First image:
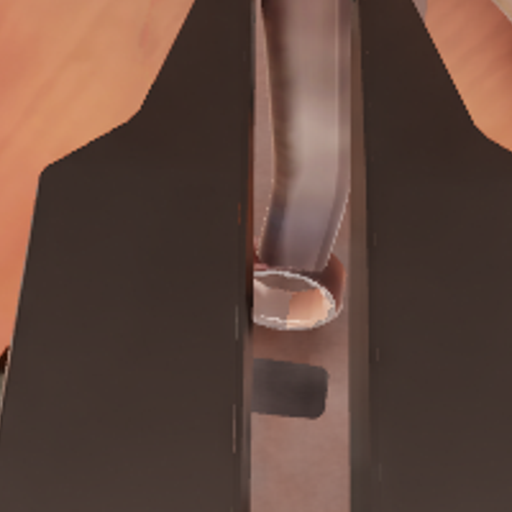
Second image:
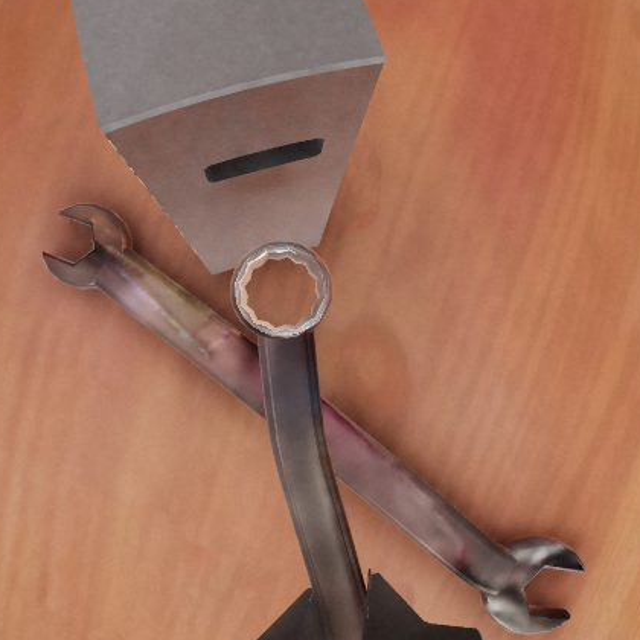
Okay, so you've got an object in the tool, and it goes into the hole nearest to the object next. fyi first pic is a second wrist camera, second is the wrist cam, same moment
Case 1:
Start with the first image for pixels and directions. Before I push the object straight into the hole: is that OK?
Not yet. Move the object 3 mm left and 4 mm closer to the camera. Then slide it straight in.
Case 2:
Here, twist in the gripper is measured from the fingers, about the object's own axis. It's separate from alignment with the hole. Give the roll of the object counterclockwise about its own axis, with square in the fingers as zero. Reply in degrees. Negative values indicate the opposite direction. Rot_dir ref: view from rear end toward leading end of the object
-7
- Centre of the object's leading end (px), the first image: (285, 314)
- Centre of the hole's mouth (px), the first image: (263, 385)
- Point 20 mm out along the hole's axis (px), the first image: (255, 308)
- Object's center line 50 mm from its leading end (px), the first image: (269, 32)
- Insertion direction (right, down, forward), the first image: [0.03, 0.62, 0.78]
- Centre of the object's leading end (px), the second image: (268, 243)
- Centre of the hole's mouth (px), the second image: (264, 160)
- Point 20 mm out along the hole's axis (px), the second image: (304, 296)
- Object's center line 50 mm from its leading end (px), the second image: (358, 572)
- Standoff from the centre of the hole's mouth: 11 mm
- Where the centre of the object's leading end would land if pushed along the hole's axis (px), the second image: (247, 175)
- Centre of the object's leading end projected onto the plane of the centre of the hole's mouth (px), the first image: (288, 355)
